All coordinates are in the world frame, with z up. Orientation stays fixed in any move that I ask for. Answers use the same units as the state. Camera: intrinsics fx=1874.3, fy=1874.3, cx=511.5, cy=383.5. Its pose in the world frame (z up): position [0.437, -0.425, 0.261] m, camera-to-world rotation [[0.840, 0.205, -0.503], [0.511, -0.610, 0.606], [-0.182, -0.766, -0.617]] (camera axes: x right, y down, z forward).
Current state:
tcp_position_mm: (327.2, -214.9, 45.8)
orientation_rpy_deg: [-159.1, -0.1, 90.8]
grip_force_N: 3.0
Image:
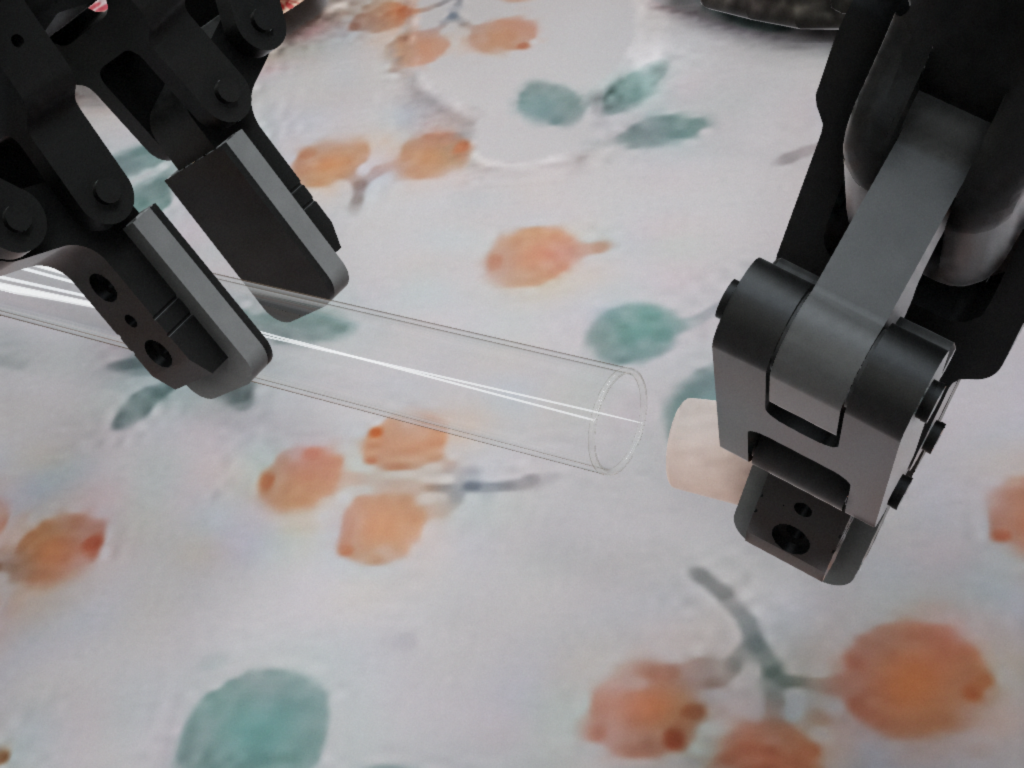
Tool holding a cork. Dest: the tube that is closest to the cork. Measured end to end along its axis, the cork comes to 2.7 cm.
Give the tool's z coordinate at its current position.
45.8

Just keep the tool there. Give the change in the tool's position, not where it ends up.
(0.0, 0.0, 0.0)
